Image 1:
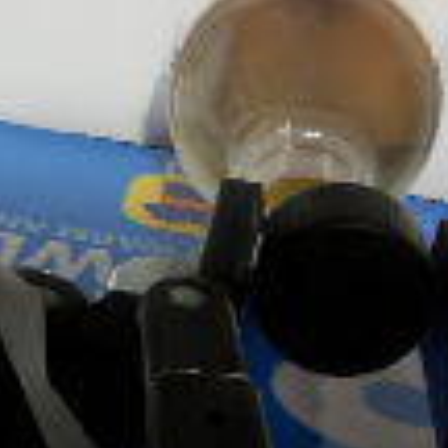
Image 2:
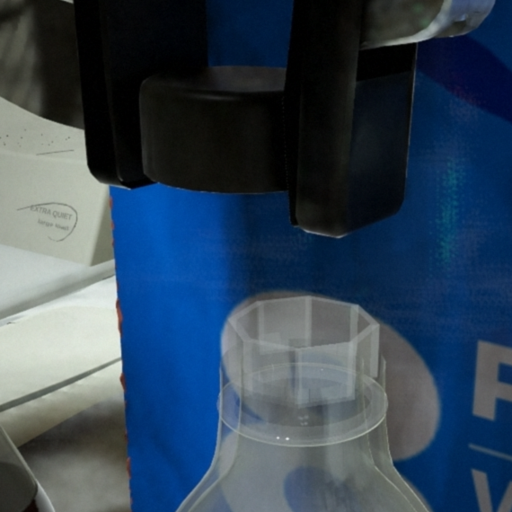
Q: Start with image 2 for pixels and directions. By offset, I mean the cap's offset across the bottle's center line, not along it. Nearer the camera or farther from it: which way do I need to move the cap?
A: Farther from it.

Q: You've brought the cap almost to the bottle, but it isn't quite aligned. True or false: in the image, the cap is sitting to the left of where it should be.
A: True

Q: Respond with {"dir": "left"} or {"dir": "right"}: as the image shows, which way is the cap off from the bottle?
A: {"dir": "left"}

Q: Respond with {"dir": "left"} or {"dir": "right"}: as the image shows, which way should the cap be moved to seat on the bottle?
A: {"dir": "right"}
